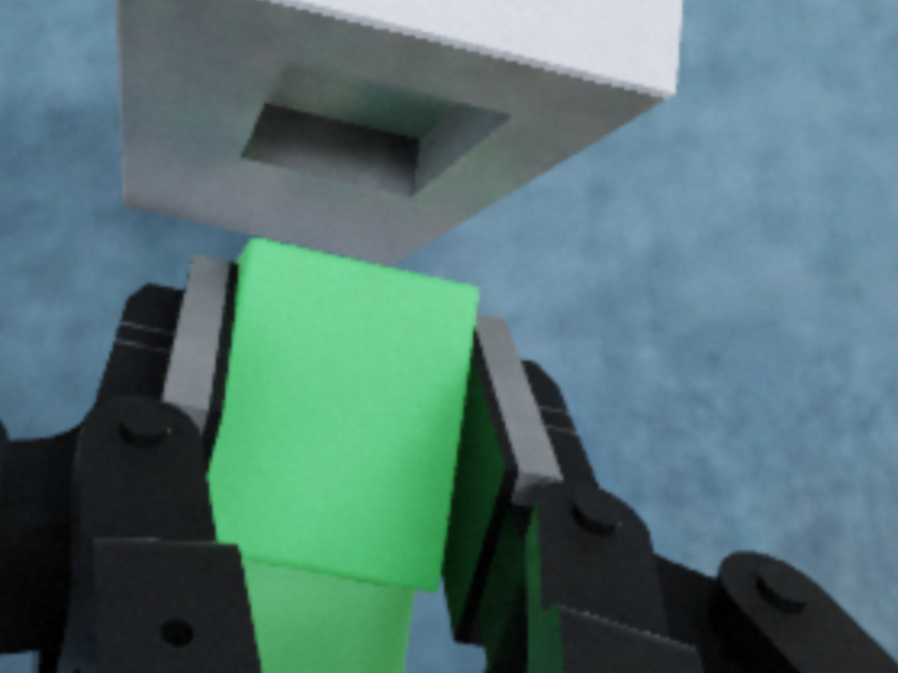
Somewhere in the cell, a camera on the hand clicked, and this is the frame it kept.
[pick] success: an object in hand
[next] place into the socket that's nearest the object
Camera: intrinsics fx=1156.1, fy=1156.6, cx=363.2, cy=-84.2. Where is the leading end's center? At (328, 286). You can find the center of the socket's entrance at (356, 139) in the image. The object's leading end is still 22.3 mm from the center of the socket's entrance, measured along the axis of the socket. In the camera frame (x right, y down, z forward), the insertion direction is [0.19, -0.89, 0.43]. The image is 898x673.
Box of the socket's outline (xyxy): [240, 59, 513, 197]
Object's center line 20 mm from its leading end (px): (301, 425)
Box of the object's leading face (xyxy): [215, 232, 481, 325]
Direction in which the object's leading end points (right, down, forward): [0.18, -0.88, 0.43]
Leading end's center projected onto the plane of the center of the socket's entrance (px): (355, 146)
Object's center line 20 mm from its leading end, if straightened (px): (301, 425)
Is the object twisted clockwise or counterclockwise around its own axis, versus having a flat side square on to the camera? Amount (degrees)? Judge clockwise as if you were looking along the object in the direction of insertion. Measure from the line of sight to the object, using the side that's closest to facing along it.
7.6 degrees clockwise
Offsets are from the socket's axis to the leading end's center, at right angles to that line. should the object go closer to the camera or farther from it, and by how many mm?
closer to the camera, 4.4 mm
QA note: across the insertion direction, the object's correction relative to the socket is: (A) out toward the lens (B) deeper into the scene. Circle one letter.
A
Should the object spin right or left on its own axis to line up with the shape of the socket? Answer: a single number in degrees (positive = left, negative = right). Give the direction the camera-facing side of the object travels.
+0.1
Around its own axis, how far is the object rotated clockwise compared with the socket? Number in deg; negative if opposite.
+0.1
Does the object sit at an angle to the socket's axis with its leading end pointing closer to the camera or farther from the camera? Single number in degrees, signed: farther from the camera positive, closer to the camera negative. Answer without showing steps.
+0.4
